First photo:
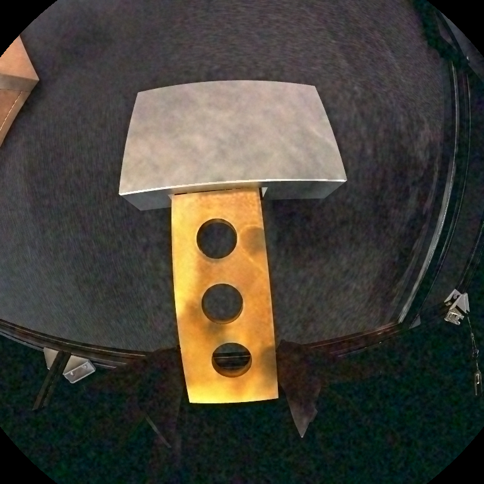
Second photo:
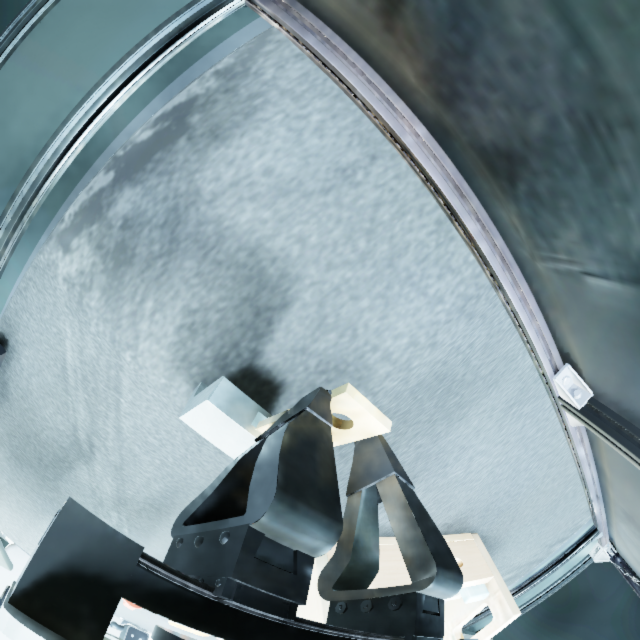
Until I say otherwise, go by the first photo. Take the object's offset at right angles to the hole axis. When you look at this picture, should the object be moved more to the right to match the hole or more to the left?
right
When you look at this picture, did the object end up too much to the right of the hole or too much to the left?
left
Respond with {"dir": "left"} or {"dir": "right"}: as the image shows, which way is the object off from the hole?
{"dir": "left"}
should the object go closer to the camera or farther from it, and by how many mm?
farther from the camera, 3 mm
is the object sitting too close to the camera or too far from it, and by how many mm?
too close to the camera, 3 mm
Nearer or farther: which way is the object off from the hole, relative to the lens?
Nearer
